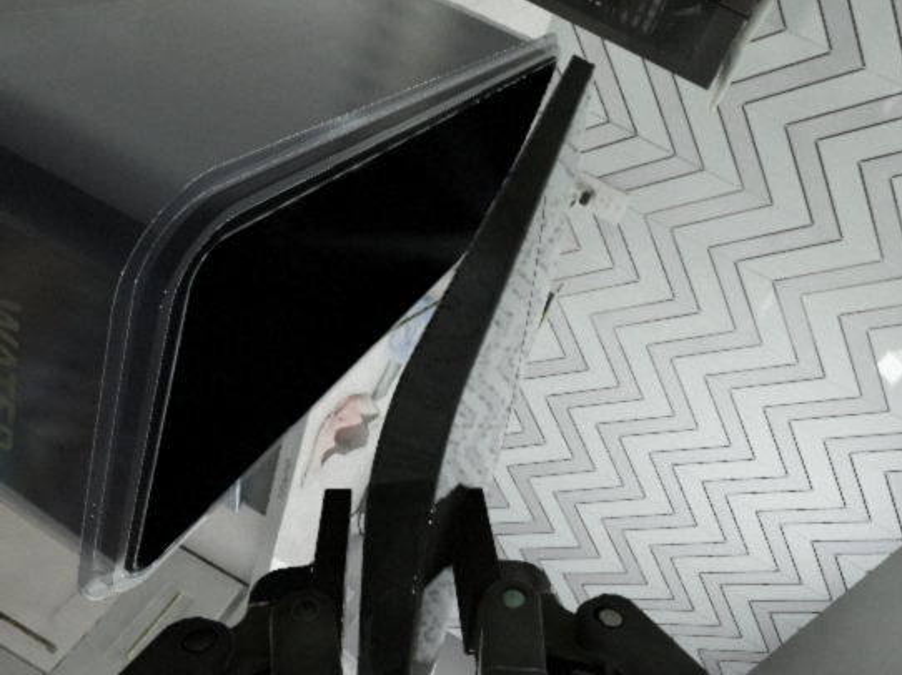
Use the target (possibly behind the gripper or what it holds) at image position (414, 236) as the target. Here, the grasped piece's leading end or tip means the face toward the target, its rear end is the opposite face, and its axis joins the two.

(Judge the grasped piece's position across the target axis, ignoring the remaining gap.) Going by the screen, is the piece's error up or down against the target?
The error is down on the screen.

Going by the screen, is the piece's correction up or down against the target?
The correction is up on the screen.

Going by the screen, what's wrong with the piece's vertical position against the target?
It's low

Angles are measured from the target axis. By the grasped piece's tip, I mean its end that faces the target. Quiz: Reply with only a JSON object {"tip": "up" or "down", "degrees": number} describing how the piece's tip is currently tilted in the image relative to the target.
{"tip": "down", "degrees": 15}

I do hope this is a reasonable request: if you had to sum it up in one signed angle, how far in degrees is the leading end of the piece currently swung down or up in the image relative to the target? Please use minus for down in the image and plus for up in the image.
-15°
